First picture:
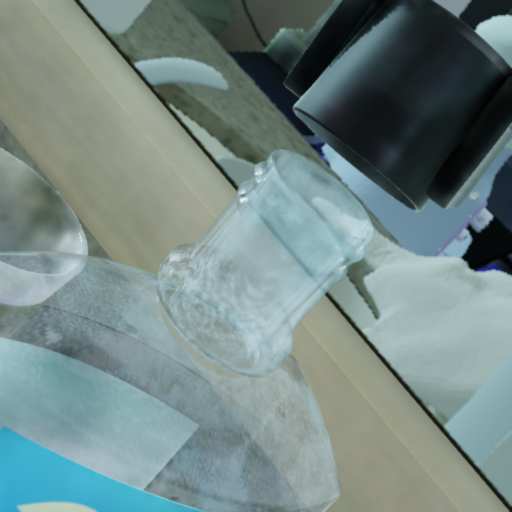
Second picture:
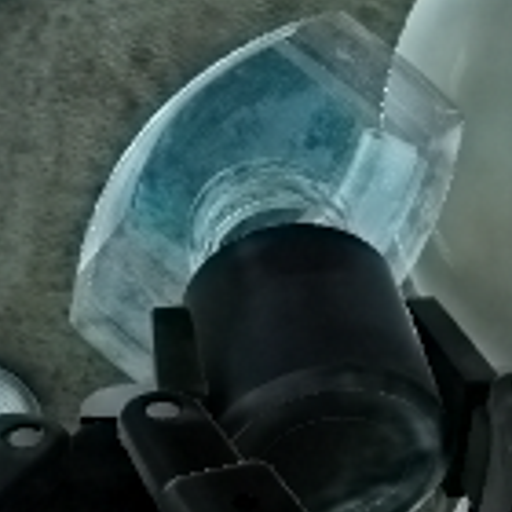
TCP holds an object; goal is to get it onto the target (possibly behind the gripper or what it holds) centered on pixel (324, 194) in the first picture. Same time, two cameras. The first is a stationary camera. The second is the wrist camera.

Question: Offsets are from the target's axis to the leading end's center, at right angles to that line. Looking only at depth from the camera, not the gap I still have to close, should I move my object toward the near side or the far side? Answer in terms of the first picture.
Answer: Toward the near side.
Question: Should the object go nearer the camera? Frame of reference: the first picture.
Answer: Yes
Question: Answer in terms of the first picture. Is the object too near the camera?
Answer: No
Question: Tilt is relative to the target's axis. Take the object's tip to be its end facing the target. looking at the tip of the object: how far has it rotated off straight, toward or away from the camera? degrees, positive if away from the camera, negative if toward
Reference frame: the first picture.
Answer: -21°
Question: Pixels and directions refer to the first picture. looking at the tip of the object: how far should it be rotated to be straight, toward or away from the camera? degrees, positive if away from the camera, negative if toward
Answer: +21°
